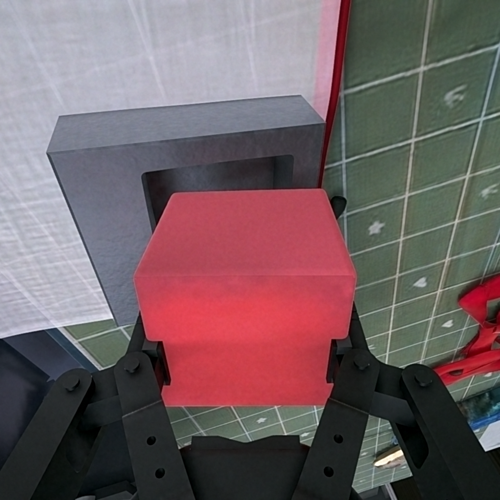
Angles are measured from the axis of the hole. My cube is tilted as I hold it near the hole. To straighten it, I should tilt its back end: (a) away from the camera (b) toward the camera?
a
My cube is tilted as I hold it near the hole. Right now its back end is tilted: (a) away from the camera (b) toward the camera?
b
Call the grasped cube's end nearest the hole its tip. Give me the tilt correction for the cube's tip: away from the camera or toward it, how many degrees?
Toward the camera, 11°
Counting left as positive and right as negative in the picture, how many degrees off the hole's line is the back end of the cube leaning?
11°
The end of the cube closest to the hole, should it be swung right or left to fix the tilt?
It should be swung left.
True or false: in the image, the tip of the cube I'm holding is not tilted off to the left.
True
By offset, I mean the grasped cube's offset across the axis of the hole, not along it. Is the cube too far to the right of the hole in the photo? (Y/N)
Y
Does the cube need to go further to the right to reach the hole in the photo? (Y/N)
N
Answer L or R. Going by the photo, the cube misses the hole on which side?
R
